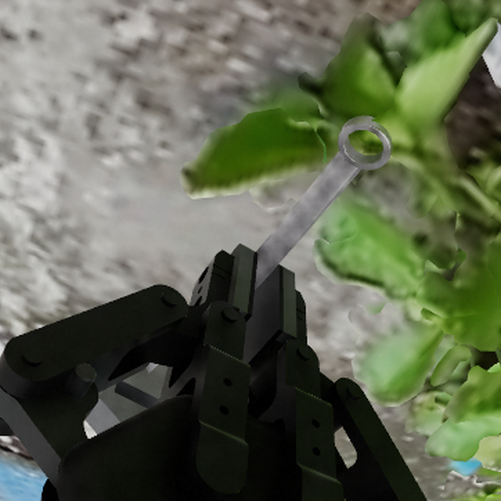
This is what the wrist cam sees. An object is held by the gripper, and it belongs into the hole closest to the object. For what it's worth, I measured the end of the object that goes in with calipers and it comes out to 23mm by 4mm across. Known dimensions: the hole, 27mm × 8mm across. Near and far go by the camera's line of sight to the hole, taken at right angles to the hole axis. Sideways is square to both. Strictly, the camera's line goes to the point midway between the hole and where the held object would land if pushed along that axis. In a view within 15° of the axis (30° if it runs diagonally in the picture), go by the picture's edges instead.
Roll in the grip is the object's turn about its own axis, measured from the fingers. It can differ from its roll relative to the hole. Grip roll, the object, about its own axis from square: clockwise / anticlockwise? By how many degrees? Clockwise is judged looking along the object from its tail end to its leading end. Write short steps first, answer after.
Across its leading end, its midline runs from (146, 368) to (175, 387)
Square in the fingers, that would run from (146, 370) to (175, 385)
So it's rolled about 10° clockwise
Answer: 10 degrees clockwise
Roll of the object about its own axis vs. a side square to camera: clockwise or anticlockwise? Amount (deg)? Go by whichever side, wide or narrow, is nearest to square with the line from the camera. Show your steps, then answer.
Across its leading end, its midline runs from (146, 368) to (175, 387)
Square to the camera, that would run from (148, 366) to (173, 389)
So it's rolled about 10° anticlockwise
Answer: 10 degrees anticlockwise
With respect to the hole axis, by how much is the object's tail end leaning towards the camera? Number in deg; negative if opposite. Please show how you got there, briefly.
Leading end at (161, 378)
50 mm back along its center line: (218, 314)
If it were straight, that would be at (223, 308)
The difference has a component of 7.2 px nearer to the camera
At about 1.56 px/mm, that's 7.2 / 1.56 = 4.6 mm
Its tail end leans asin(4.6 / 50) = 5° that way, so its leading end points further from the camera
Answer: +5
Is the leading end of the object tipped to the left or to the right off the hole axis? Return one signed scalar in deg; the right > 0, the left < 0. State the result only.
0
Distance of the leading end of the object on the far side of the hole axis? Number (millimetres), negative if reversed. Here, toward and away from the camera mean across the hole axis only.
+2.2
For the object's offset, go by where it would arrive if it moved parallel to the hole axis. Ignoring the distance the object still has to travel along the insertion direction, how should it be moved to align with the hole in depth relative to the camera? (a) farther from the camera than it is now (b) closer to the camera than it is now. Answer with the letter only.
b
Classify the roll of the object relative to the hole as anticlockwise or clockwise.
Clockwise
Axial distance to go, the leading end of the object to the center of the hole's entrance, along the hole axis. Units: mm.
15.1 mm
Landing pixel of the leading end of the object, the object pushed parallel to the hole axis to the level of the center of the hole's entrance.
(145, 395)
